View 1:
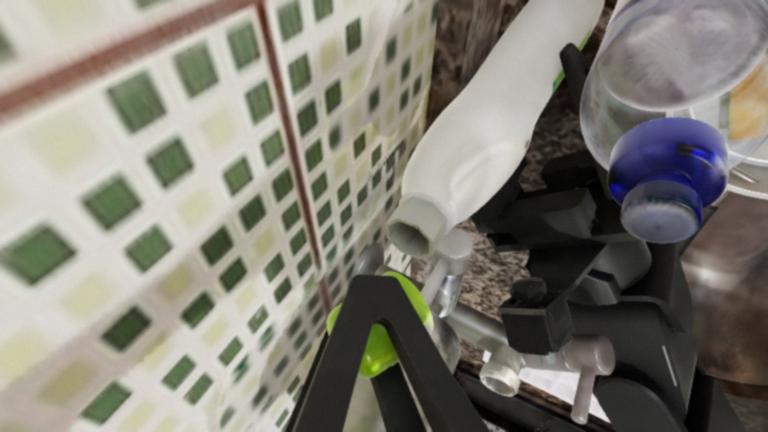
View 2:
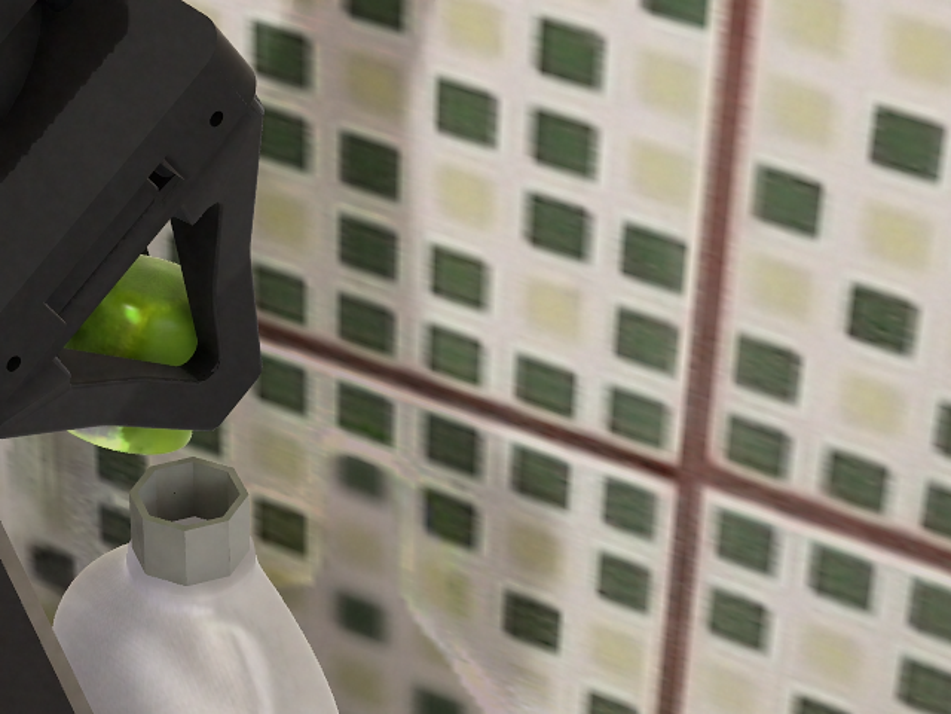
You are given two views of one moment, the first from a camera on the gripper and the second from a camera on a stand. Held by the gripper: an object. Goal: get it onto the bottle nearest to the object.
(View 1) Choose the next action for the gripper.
Tilt the object's tail end 22 degrees to the right and 2 degrees further from the camera, pivoting on its leading end. Shift the object 11.8 mm to the left and 5.3 mm nearer to the camera. Then push it straight on.

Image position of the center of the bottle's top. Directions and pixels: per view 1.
(408, 239)

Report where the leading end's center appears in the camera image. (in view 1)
(407, 303)

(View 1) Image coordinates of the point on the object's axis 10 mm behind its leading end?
(385, 318)

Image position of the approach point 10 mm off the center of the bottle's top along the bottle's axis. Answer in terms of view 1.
(395, 258)

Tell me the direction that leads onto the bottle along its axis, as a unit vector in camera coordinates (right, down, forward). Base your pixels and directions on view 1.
[0.49, -0.66, 0.57]

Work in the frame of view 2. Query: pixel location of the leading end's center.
(116, 420)

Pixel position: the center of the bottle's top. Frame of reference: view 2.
(189, 492)

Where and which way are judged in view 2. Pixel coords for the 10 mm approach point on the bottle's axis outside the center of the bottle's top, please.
(187, 448)

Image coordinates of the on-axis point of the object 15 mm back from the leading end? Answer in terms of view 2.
(139, 343)

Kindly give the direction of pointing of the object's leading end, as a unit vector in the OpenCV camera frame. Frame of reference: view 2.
[-0.30, 0.89, 0.35]

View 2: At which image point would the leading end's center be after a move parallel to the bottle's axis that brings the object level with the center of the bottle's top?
(120, 509)

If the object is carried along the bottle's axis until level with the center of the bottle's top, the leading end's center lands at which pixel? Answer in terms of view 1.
(430, 262)

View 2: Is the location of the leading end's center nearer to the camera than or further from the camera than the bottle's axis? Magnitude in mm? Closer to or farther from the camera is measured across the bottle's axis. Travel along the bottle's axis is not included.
3.9 mm nearer

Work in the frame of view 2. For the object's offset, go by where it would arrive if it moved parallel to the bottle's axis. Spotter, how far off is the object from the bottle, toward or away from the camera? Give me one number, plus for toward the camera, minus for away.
+3.9 mm
